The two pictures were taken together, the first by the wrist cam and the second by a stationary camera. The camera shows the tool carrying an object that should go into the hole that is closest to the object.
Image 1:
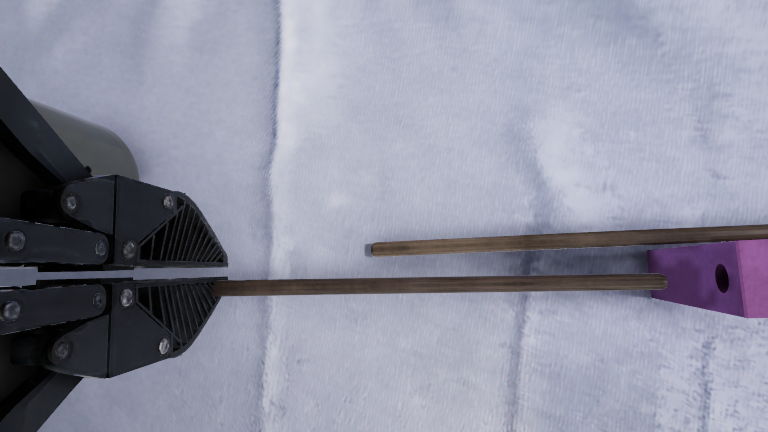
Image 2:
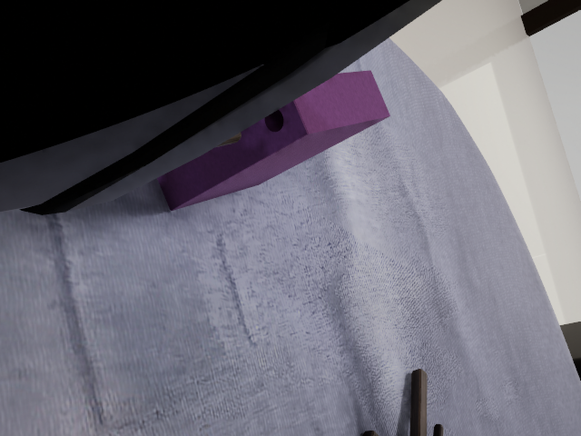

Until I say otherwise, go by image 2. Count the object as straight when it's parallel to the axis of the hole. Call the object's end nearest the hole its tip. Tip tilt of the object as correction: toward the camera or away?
As correction, the tip should be tilted 6° away from the camera.

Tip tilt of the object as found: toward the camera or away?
As found, the tip is tilted 6° toward the camera.

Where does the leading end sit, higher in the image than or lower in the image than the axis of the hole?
Lower

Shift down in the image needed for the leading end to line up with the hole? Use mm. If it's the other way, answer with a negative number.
-2.4

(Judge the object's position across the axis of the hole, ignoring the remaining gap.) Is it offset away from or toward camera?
Away

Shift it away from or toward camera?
Toward
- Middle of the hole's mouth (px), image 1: x=721, y=278
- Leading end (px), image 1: x=666, y=281
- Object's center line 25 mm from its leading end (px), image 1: x=569, y=282
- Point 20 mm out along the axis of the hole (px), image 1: x=637, y=281
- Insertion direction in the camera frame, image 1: [0.97, -0.07, -0.23]
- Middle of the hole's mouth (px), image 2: x=274, y=119
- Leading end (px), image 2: x=237, y=134
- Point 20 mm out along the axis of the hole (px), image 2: x=230, y=127
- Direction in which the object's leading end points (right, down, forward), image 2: [0.68, -0.25, 0.69]
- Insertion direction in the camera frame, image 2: [0.60, -0.23, 0.76]
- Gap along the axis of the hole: 11.1 mm
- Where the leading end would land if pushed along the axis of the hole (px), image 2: x=261, y=130
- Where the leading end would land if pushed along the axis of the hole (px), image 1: x=711, y=279

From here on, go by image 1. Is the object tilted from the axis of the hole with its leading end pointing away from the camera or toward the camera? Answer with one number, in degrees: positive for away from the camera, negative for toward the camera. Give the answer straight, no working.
-6
